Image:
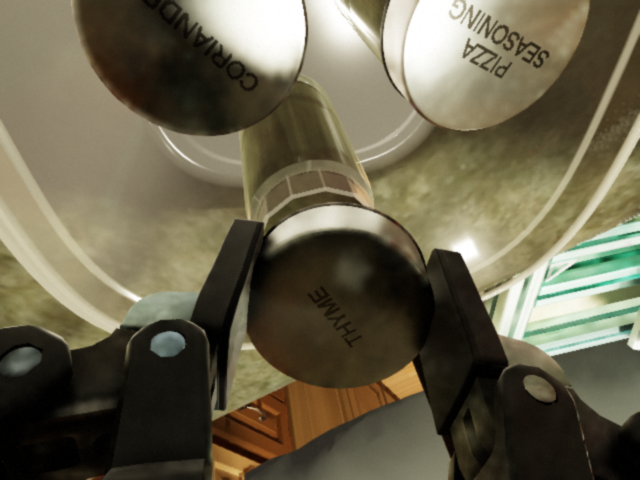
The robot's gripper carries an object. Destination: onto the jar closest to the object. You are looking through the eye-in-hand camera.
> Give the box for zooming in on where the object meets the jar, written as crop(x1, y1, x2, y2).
crop(220, 90, 530, 400)
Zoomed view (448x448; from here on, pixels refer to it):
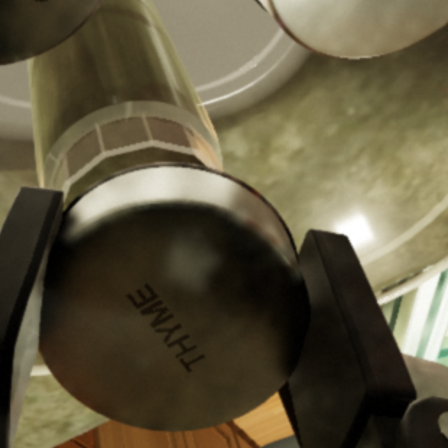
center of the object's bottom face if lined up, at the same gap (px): (165, 298)
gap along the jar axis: 2.25 cm
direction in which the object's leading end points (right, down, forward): [0.05, -0.42, 0.91]
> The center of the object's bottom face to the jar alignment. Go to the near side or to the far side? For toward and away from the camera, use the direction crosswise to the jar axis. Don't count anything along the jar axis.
far side
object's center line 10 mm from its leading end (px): (169, 312)
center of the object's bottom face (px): (170, 280)
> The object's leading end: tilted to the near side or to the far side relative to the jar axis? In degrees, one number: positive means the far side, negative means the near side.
19
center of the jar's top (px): (142, 216)
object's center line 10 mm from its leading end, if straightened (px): (183, 325)
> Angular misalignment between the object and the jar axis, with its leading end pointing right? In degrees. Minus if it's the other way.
9
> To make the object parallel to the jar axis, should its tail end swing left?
no
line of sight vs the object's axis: 31°
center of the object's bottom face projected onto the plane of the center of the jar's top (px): (146, 199)
